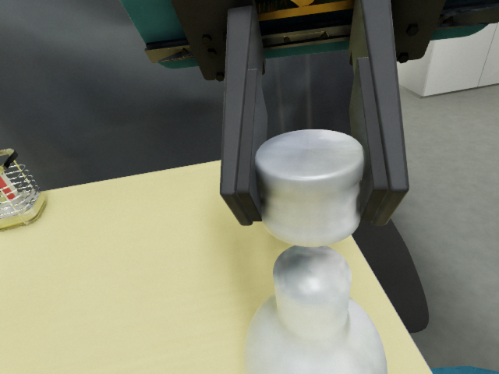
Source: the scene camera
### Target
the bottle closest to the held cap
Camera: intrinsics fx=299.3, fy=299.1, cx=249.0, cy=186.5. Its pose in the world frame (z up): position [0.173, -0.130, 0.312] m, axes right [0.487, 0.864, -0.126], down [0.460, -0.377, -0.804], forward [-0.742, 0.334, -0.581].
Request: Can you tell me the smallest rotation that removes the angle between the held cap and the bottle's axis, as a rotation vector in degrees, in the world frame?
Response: [2, 3, 0]
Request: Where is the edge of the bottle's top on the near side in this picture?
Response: (311, 306)
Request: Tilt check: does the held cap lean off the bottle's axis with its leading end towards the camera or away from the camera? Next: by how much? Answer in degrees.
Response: towards, 4°
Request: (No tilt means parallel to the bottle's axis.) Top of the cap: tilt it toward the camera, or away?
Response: Toward
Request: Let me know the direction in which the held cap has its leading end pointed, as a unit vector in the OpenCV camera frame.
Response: [0.13, 0.84, 0.53]
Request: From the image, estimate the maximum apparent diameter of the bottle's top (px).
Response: 79 px
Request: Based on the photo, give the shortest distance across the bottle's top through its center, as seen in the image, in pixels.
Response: 63 px
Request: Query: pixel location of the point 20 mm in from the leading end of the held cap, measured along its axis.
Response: (307, 156)
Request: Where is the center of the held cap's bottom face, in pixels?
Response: (309, 215)
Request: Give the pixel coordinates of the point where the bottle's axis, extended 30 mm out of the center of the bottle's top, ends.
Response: (310, 206)
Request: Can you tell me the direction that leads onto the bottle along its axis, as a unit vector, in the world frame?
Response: [0.00, 0.00, -1.00]
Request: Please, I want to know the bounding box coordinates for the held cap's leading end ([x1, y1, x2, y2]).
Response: [261, 189, 360, 249]
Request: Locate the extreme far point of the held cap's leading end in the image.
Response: (309, 189)
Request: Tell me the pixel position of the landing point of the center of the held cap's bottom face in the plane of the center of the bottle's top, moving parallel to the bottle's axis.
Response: (310, 271)
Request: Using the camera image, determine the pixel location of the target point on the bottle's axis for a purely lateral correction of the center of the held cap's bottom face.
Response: (310, 216)
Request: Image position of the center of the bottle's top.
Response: (311, 271)
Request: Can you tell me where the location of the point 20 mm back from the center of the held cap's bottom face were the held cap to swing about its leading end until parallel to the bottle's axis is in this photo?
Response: (308, 159)
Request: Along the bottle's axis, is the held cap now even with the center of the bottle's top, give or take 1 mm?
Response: no
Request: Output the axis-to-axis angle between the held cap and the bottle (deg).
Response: 4°
